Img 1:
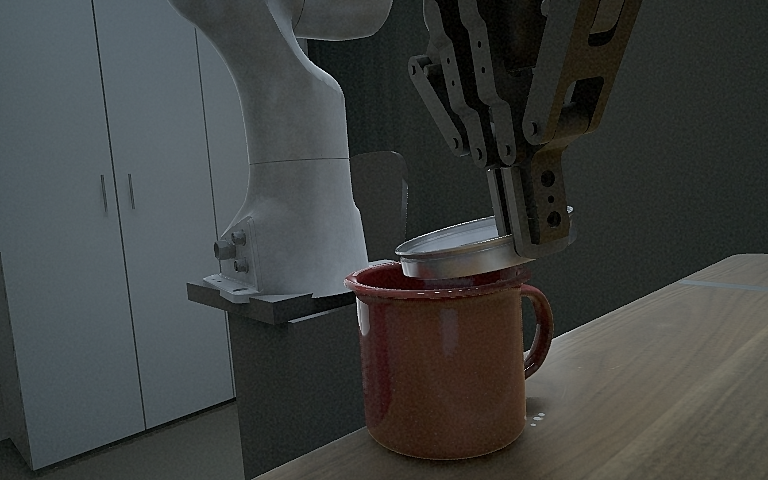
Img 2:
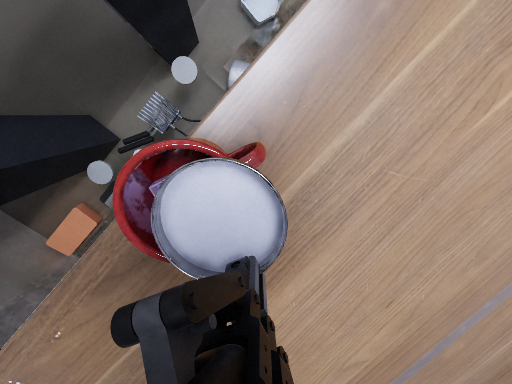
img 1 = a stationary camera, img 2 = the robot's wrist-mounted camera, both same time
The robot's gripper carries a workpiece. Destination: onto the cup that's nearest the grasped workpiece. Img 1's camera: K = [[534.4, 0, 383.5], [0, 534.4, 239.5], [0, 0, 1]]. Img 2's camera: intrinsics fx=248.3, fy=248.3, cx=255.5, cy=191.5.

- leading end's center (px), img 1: (487, 254)
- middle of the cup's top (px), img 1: (435, 271)
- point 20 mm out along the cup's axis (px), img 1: (433, 232)
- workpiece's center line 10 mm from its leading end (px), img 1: (483, 234)
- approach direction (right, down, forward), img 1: [0.07, 0.99, 0.11]
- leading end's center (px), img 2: (222, 218)
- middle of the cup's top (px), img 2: (184, 207)
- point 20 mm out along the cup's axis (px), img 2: (180, 218)
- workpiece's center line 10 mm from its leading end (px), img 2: (219, 224)
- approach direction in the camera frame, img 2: [-0.14, -0.29, 0.95]
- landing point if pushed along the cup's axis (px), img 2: (222, 213)
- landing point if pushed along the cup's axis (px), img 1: (488, 270)
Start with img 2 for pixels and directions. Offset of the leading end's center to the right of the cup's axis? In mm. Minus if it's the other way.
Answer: 26.3
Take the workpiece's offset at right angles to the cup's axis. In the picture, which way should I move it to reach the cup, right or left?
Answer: left
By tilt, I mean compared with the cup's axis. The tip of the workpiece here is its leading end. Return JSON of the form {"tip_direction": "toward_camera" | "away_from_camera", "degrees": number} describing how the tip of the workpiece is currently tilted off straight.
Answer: {"tip_direction": "toward_camera", "degrees": 3}
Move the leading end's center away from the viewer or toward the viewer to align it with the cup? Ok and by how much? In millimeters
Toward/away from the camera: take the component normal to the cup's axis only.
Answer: 0.8 mm toward
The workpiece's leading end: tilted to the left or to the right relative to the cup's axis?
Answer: right
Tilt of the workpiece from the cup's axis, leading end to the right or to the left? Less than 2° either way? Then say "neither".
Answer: right
